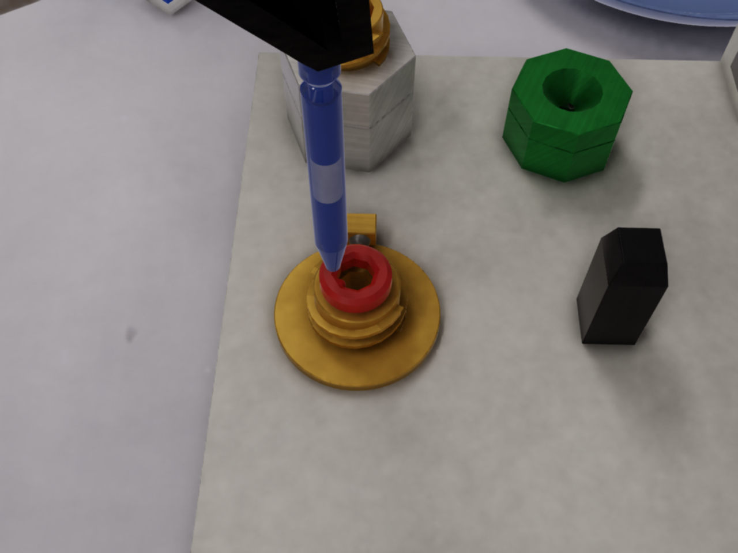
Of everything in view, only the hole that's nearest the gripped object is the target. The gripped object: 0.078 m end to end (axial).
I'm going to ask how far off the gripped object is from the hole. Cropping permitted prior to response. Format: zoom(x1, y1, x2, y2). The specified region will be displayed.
zoom(260, 180, 410, 330)
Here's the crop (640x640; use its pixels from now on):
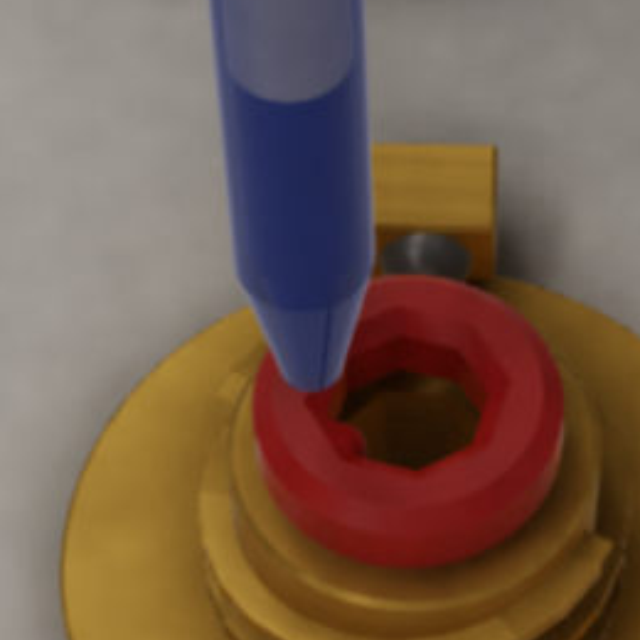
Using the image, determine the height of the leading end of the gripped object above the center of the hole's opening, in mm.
3.8 mm
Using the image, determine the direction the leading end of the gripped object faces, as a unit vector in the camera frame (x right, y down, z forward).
[0.00, 0.56, 0.83]
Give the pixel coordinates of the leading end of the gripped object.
[311, 368]
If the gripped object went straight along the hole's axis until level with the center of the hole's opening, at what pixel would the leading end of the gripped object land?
[313, 404]
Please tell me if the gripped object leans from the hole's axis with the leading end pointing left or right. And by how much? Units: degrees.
0°
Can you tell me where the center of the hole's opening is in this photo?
[407, 391]
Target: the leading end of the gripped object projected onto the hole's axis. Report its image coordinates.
[406, 355]
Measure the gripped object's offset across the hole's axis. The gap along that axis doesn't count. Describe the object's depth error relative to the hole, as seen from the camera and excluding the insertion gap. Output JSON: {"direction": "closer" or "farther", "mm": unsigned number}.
{"direction": "closer", "mm": 0.6}
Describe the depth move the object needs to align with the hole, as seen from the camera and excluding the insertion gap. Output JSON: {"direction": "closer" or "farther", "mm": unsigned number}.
{"direction": "farther", "mm": 0.6}
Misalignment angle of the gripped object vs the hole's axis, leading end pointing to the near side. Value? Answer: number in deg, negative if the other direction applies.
2
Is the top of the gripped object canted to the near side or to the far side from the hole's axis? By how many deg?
Far side, 2°
